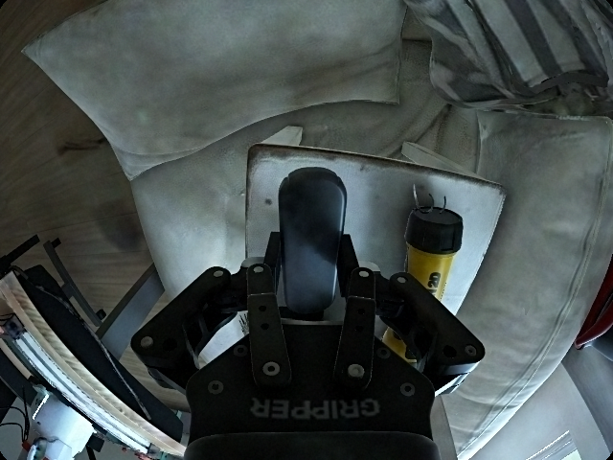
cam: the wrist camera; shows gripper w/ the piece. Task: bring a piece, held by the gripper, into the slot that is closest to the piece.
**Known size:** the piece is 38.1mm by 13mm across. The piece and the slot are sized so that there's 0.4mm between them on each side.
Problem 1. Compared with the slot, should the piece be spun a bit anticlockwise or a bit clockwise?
clockwise
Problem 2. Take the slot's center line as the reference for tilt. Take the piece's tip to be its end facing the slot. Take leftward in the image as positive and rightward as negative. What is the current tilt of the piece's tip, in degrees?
4°
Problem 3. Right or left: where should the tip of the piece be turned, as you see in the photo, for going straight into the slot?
right
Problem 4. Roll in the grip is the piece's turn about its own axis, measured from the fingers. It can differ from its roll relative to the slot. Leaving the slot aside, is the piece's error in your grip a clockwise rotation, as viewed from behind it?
No
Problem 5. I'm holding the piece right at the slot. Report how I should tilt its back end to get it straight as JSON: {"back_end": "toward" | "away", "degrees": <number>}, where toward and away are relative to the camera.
{"back_end": "away", "degrees": 9}
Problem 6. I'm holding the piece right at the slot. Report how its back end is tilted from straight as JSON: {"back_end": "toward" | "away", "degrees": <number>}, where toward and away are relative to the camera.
{"back_end": "toward", "degrees": 9}
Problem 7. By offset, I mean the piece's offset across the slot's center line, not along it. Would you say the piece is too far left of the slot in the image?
No
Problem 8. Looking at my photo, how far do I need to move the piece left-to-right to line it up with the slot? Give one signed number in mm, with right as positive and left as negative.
-8.2 mm
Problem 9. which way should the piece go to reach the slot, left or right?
left
